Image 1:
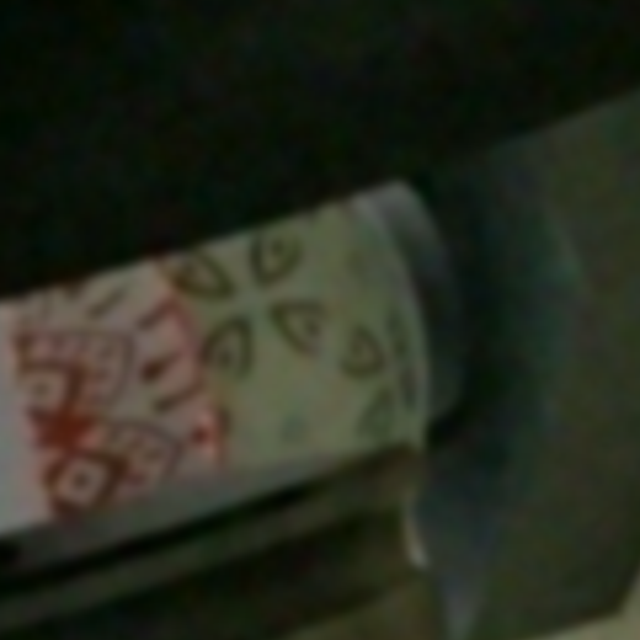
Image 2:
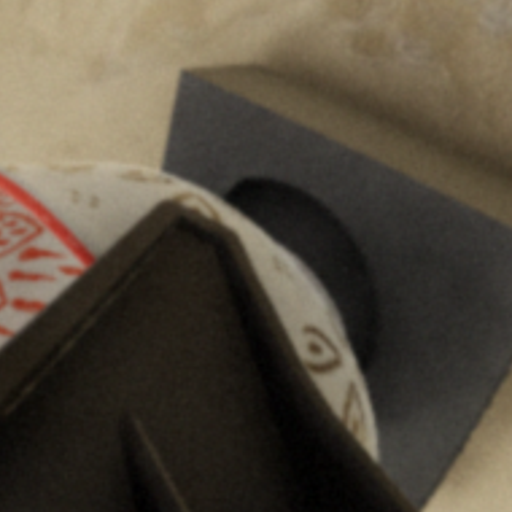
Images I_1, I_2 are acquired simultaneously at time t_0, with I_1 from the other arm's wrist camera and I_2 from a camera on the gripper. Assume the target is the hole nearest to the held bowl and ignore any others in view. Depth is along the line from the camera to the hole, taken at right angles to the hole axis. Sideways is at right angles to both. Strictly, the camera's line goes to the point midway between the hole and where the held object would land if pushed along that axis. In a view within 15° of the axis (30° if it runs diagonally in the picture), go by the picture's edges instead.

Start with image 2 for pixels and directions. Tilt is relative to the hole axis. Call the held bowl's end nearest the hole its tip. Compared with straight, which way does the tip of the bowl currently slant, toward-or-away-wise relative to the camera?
Toward the camera
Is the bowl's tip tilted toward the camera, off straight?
Yes.
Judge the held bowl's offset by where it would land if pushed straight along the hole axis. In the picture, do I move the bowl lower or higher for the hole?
Move it higher in the picture.
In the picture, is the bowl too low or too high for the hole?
It's too low in the picture.
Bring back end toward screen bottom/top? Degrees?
Toward screen top, 4°
